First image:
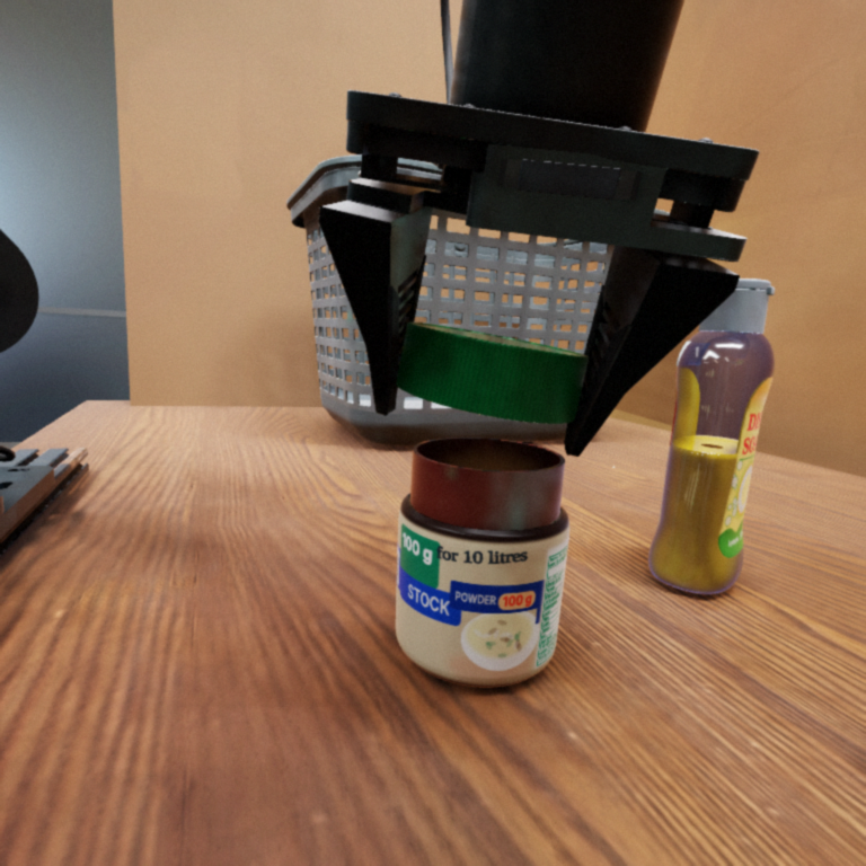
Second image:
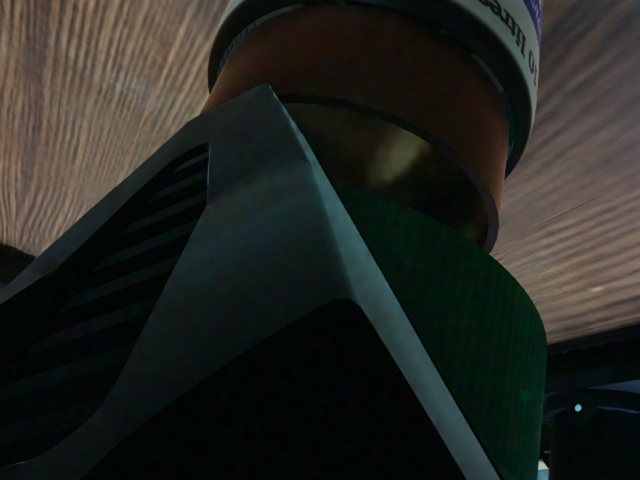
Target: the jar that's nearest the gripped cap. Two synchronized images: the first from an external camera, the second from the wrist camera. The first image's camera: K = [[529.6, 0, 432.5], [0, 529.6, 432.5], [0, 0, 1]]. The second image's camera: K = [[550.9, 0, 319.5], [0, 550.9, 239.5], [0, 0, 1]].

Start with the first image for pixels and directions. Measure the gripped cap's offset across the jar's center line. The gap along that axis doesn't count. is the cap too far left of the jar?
yes
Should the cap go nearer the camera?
No
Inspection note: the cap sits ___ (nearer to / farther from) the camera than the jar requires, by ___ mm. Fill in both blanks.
Nearer to, 3.4 mm
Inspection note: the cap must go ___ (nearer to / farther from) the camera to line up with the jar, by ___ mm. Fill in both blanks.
Farther from, 3.4 mm
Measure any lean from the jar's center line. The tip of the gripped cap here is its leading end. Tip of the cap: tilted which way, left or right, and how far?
7.5° to the left
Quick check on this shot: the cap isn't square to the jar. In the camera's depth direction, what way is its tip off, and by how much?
Away from the camera, 2.1°
